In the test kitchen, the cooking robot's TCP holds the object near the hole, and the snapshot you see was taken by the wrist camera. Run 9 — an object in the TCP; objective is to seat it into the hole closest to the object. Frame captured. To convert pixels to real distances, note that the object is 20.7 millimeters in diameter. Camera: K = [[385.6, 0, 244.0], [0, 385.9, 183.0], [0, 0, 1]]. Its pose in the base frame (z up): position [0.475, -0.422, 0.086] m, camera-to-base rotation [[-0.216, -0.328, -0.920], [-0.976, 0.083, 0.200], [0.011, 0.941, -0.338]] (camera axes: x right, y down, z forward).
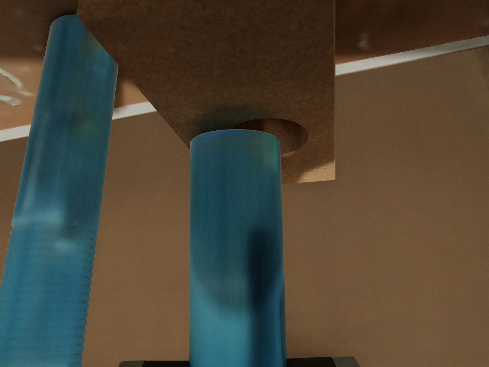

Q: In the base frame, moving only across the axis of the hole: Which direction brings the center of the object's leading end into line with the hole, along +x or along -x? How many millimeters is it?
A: 8.1 mm -x
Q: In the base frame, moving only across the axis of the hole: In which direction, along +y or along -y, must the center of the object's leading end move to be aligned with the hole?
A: -y
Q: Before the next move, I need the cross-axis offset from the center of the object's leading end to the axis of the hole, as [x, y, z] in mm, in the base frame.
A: [-8.1, -6.0, 0.0]
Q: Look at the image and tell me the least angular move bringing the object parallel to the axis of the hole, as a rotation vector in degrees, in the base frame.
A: [2, 10, 0]
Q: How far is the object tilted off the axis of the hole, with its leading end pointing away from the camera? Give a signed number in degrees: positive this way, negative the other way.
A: -11
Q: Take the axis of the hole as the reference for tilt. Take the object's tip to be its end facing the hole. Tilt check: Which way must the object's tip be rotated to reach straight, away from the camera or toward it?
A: The tip must be rotated 11° away from the camera.
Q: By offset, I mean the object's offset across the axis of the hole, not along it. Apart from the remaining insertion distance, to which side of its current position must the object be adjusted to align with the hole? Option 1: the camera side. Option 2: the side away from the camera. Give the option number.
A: 2
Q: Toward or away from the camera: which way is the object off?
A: Toward the camera
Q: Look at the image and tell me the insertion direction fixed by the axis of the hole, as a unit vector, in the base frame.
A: [0.00, 0.00, -1.00]
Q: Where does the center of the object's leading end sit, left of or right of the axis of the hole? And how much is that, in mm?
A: 7.4 mm left
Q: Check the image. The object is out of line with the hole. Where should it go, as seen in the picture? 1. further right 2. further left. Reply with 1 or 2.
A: 1
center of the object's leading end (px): (235, 141)
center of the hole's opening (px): (265, 139)
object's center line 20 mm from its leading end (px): (236, 228)
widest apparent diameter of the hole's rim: 85 px
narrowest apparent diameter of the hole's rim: 38 px
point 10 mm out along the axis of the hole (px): (267, 176)
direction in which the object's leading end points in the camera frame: [-0.02, -0.99, 0.16]
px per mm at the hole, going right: 4.0
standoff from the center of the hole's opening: 3.8 mm
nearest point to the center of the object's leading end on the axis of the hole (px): (266, 153)
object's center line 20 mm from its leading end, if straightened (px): (235, 226)
